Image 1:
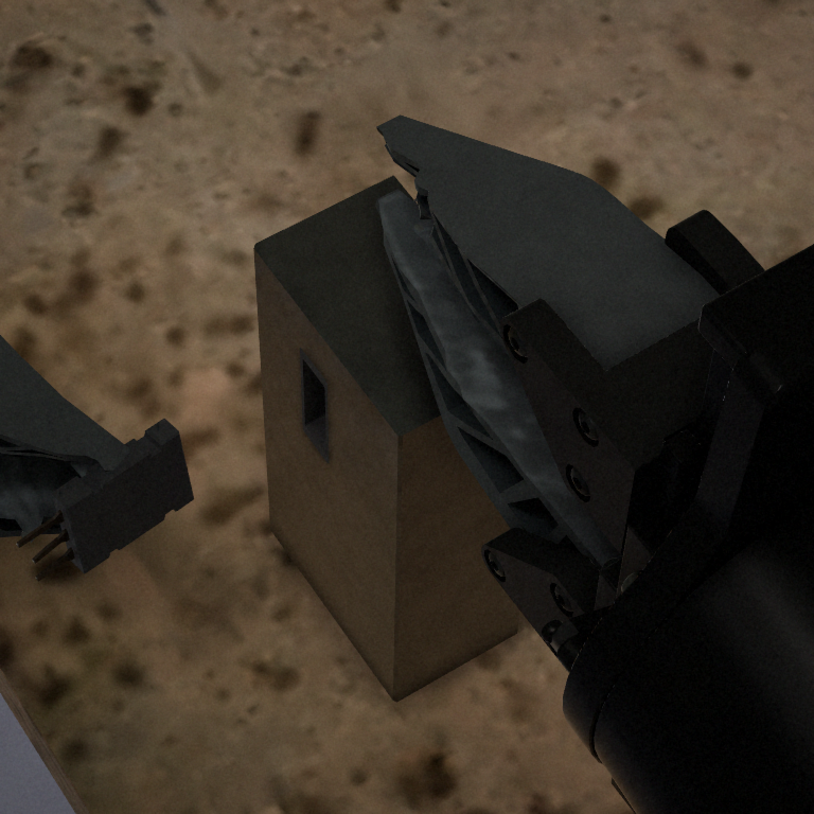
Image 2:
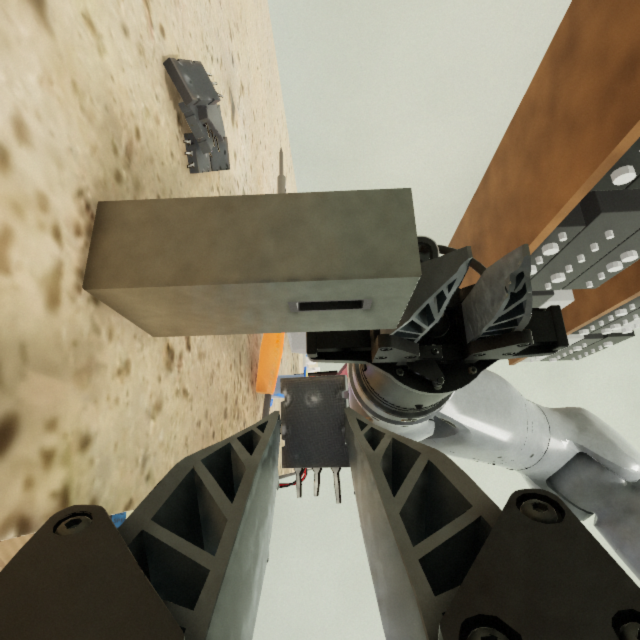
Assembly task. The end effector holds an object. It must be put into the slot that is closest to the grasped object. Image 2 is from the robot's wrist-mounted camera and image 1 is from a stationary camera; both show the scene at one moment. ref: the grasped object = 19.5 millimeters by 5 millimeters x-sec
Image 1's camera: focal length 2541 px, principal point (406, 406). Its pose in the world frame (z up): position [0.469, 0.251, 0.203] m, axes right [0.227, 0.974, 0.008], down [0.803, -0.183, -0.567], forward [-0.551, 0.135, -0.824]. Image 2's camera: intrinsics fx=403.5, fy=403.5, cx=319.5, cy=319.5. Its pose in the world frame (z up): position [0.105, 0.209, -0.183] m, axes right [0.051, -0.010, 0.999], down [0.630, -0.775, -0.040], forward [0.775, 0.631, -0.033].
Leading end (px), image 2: (313, 376)
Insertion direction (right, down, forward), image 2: [-0.03, -0.94, 0.33]
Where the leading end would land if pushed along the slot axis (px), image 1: (296, 398)
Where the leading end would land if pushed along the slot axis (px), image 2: (312, 298)

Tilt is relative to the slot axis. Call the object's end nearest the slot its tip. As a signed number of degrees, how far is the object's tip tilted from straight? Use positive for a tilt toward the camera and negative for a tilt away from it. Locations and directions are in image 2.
+8°

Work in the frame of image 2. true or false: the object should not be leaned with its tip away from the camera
false
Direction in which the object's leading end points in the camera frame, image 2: [-0.04, -0.98, 0.20]

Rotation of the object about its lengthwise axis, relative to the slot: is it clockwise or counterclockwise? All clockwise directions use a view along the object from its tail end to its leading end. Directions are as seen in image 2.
Counterclockwise
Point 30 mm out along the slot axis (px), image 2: (333, 395)
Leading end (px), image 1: (179, 459)
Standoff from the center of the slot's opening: 25.2 mm
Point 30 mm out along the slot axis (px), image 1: (173, 480)
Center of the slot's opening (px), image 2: (330, 305)

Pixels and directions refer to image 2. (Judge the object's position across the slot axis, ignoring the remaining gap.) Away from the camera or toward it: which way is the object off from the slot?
toward

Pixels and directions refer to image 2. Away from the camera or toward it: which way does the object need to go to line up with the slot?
away
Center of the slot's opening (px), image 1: (314, 406)

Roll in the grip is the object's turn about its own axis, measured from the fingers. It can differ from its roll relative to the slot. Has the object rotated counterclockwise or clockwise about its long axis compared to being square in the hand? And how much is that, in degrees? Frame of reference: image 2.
Counterclockwise, 12°

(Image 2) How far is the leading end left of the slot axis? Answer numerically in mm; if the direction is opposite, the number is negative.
5.8

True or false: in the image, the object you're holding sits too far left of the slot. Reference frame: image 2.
True
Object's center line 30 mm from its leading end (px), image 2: (317, 483)

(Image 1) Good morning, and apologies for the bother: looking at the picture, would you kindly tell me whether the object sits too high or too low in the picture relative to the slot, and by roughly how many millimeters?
Too high, by 2.9 mm

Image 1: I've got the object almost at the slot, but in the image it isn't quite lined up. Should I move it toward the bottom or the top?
bottom

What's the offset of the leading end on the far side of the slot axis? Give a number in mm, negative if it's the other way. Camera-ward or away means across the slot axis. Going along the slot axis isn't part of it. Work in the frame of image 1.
8.3

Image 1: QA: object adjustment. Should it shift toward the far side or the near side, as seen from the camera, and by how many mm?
Near side, 8.3 mm
